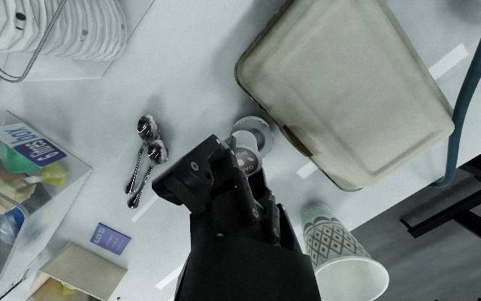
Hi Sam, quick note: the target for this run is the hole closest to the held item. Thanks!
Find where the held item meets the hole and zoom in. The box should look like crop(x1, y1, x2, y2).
crop(190, 100, 290, 200)
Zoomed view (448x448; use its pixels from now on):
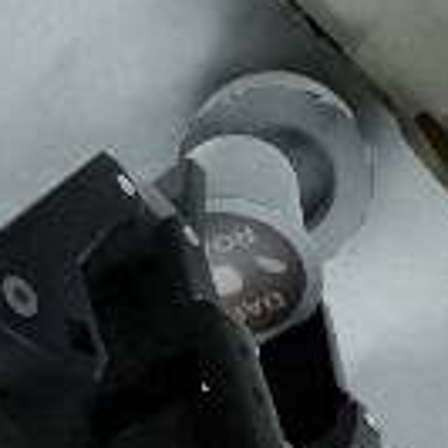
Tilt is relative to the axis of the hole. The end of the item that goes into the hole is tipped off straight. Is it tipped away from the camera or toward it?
toward
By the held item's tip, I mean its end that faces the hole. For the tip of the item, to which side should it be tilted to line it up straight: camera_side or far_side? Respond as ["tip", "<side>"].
["tip", "far_side"]
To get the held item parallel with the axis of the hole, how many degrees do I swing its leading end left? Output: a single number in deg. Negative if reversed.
0.7
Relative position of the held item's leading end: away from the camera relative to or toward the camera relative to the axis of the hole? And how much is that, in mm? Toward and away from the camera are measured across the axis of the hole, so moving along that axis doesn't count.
Toward, 0.4 mm
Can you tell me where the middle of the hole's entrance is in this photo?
x=273, y=185
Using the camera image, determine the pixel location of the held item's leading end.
x=237, y=187
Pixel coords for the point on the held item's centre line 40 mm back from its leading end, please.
x=226, y=268
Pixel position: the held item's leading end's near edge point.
x=240, y=134
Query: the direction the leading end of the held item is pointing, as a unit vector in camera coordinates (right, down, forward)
[0.09, -0.58, 0.81]
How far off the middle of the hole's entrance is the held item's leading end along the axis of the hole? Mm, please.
Unclear from this far: about 0 to 25 mm. A closer look would help.
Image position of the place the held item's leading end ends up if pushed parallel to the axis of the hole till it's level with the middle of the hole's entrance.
x=238, y=181
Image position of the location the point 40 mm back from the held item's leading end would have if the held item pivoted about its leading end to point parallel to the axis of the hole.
x=230, y=235
